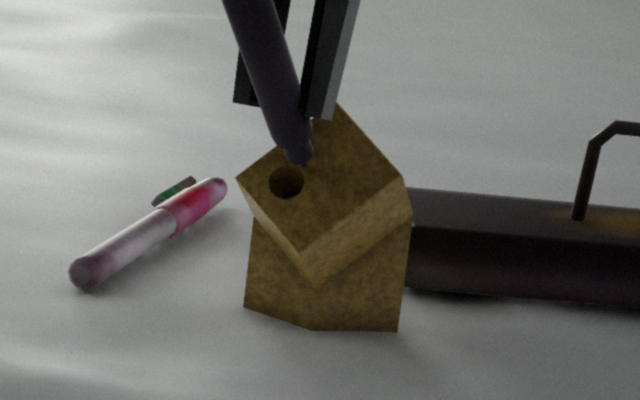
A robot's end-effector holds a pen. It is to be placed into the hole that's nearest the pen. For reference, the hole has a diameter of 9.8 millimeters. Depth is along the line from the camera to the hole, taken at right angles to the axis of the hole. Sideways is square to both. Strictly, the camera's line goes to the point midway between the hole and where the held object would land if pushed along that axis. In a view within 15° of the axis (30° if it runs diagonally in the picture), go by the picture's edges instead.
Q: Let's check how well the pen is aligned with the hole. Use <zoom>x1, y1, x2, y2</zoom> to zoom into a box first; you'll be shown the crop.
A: <zoom>250, 110, 370, 230</zoom>
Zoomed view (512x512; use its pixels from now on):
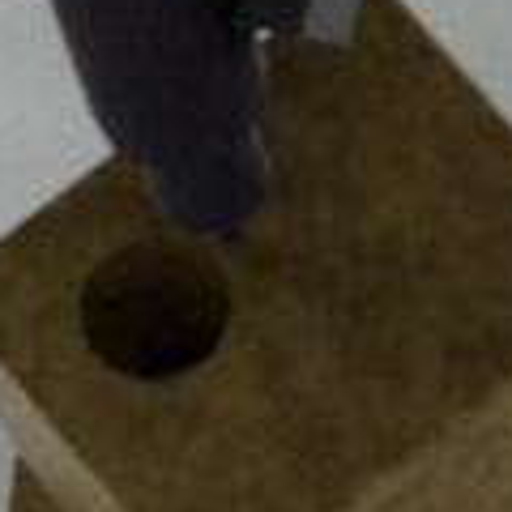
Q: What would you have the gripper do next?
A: Move the pen 6.1 mm left and 2.1 mm to the near side. Then push it straight in.
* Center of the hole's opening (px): (155, 308)
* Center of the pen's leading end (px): (229, 237)
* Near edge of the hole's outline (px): (181, 373)
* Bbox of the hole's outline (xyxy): [79, 237, 231, 378]
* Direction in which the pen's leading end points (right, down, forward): [0.14, 0.42, 0.90]
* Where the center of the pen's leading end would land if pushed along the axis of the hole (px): (232, 243)
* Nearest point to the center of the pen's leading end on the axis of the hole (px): (152, 301)
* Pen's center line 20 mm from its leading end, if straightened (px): (176, 102)
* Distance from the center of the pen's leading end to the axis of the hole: 6.5 mm
